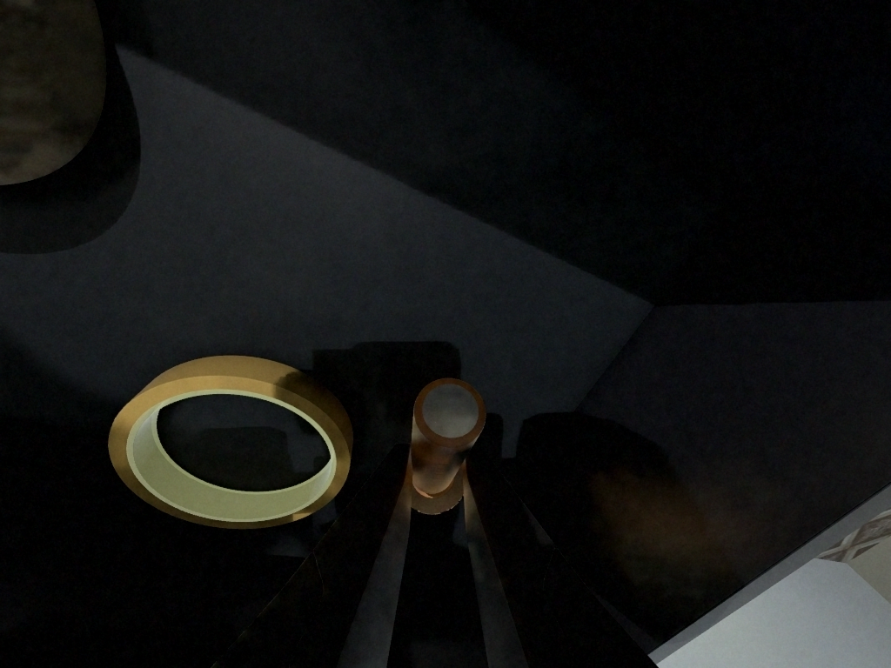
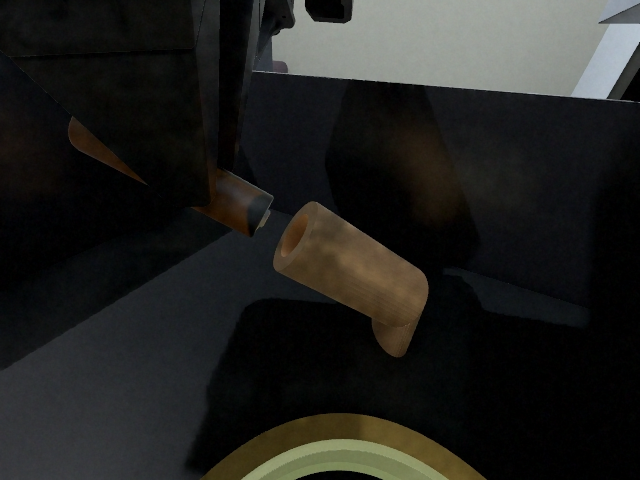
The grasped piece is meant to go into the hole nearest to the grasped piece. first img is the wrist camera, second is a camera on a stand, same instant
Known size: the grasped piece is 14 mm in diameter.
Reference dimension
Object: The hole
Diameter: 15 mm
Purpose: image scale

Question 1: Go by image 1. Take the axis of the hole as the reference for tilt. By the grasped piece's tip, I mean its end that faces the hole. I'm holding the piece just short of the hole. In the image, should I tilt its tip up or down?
Up
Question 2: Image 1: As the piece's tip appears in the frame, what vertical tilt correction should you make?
Tip tilted up
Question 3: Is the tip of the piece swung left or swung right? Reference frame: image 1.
It's swung left.
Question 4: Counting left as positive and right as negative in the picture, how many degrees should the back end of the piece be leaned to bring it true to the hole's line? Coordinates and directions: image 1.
8°
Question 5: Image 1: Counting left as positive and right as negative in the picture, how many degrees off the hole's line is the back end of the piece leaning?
-8°
